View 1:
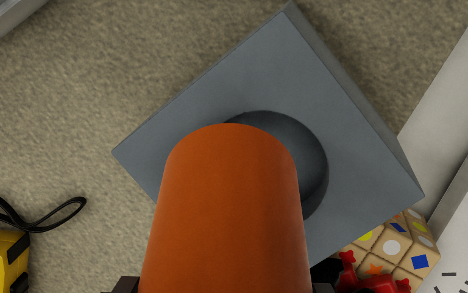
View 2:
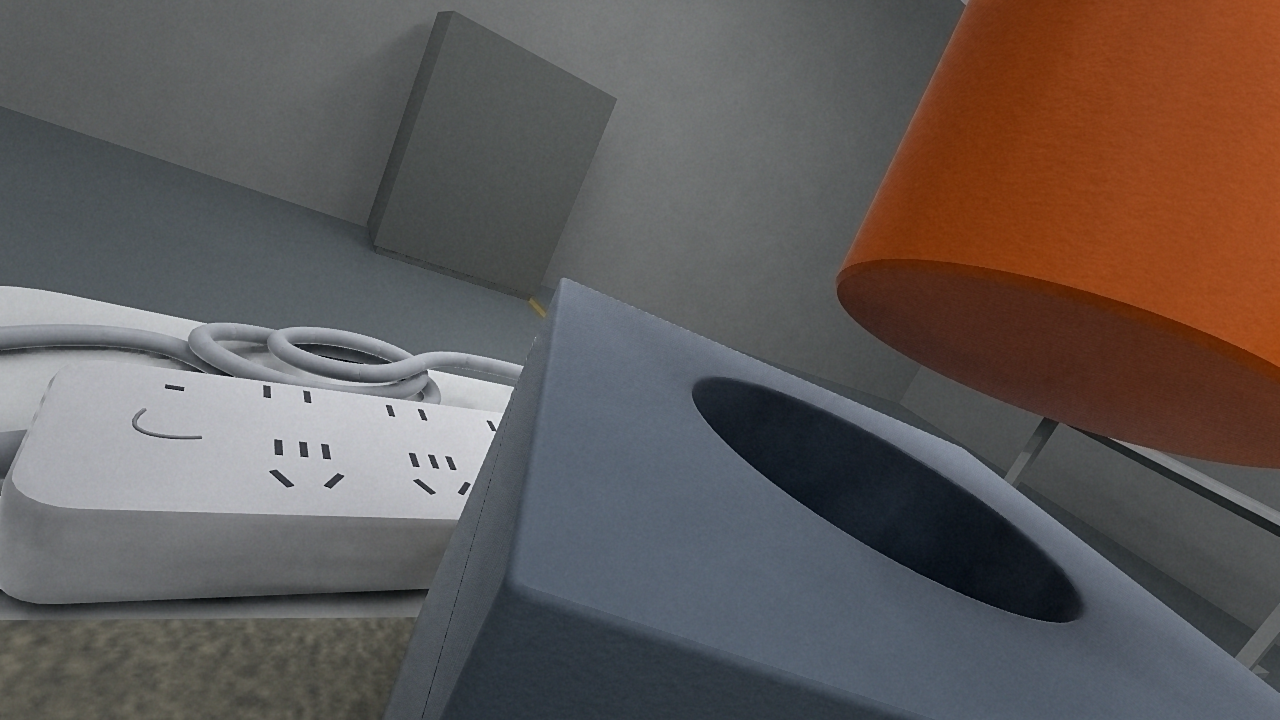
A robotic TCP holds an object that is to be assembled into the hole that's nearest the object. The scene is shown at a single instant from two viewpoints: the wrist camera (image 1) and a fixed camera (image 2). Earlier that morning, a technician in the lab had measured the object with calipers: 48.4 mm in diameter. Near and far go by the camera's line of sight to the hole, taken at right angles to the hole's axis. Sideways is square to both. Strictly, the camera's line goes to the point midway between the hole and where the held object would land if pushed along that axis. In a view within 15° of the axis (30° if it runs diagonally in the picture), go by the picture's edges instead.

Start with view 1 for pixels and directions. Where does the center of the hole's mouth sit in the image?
(262, 173)

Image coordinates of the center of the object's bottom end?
(230, 178)

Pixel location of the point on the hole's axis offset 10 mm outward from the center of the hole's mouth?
(260, 183)

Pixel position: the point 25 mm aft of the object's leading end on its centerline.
(228, 225)

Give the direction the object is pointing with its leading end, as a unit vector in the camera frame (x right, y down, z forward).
[0.02, -0.55, 0.84]

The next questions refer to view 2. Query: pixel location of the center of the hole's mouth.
(872, 474)

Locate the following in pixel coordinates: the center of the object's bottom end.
(1041, 370)

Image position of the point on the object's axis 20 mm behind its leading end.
(1116, 208)

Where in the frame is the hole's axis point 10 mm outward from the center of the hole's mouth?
(911, 409)

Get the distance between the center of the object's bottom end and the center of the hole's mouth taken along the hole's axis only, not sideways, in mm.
21.3 mm

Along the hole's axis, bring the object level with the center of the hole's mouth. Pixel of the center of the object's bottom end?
(940, 529)

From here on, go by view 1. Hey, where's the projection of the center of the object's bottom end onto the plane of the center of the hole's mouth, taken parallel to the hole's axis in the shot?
(238, 159)

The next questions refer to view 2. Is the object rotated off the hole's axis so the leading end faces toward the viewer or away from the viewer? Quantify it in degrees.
Toward, 15°

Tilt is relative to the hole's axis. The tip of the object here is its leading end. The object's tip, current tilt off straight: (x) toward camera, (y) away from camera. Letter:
x

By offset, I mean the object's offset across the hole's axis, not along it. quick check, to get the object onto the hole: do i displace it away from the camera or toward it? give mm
away from the camera, 6.3 mm

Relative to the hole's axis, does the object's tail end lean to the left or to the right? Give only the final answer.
Left

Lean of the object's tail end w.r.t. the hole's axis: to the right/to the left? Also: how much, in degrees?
Left, 6°
